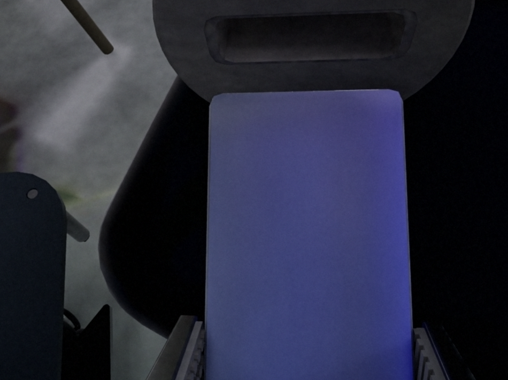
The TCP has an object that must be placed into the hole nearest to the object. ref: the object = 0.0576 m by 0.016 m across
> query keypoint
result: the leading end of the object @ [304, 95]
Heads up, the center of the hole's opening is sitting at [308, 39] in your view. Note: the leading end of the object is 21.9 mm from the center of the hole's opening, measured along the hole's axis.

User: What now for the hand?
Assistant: Swing the object's tail end 21° closer to the camera, pivoting on its leading end. Move the object 1.7 mm right and 2.3 mm closer to the camera. Then push it straight in.

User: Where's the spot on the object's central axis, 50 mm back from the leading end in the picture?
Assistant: [305, 259]

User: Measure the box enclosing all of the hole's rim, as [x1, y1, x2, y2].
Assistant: [212, 11, 409, 62]

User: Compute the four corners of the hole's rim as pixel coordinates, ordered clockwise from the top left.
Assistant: [212, 19], [409, 11], [396, 57], [221, 62]

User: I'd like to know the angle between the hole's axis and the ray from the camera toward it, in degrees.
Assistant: 43°

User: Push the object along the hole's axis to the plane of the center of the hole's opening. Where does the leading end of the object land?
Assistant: [303, 44]

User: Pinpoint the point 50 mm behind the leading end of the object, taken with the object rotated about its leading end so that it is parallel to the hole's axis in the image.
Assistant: [306, 249]

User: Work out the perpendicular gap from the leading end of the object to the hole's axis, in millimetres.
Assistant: 2.9 mm
